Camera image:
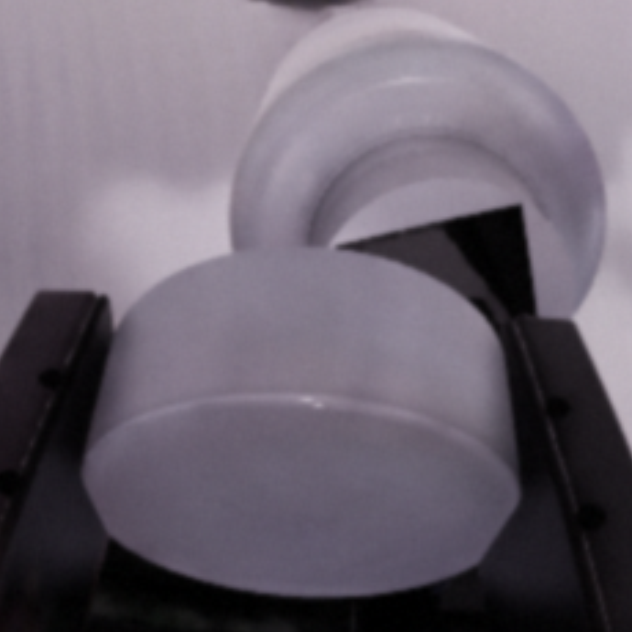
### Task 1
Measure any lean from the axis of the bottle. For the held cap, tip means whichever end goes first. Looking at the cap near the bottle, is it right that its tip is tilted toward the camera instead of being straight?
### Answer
Yes

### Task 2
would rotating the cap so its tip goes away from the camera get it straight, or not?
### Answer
yes

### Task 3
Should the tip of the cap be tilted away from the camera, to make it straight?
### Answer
Yes

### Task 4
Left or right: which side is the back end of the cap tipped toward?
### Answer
Left

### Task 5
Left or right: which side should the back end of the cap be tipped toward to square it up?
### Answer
Right

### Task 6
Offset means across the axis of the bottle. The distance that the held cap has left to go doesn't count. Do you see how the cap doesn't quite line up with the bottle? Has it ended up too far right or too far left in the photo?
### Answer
It's ended up too far left.

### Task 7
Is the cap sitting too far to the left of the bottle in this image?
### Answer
Yes

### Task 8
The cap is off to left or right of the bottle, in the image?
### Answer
Left
